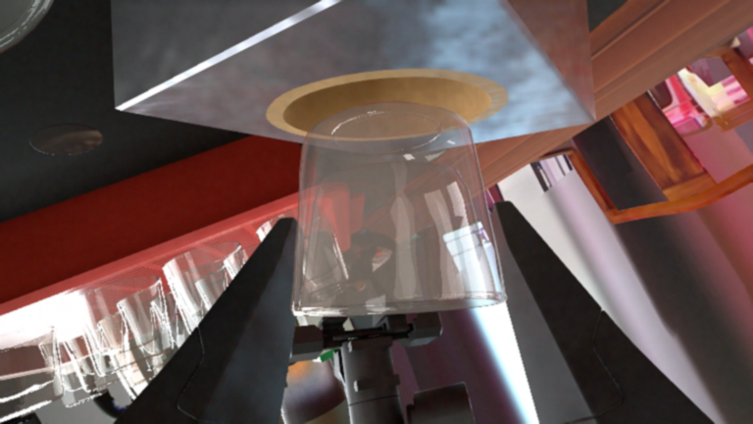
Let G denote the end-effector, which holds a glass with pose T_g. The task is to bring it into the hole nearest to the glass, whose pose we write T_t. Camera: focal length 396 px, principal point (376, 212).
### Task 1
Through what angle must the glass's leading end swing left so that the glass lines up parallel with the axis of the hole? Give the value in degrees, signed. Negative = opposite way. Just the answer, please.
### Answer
0
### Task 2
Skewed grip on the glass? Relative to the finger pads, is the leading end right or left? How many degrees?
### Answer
0°
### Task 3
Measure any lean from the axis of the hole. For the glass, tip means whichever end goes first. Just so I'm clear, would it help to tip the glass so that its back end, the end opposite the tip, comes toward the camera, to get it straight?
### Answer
No
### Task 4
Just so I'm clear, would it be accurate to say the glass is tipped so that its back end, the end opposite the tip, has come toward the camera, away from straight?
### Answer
Yes
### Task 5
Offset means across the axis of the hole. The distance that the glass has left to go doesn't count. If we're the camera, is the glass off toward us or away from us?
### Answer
away from us
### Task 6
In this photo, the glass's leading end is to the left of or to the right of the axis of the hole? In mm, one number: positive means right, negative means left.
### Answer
0.1
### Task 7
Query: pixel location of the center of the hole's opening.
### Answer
(386, 115)
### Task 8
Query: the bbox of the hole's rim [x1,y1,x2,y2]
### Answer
[282, 76, 491, 138]
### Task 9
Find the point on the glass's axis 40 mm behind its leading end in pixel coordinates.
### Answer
(395, 277)
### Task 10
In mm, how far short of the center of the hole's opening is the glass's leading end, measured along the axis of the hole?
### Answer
4.2 mm
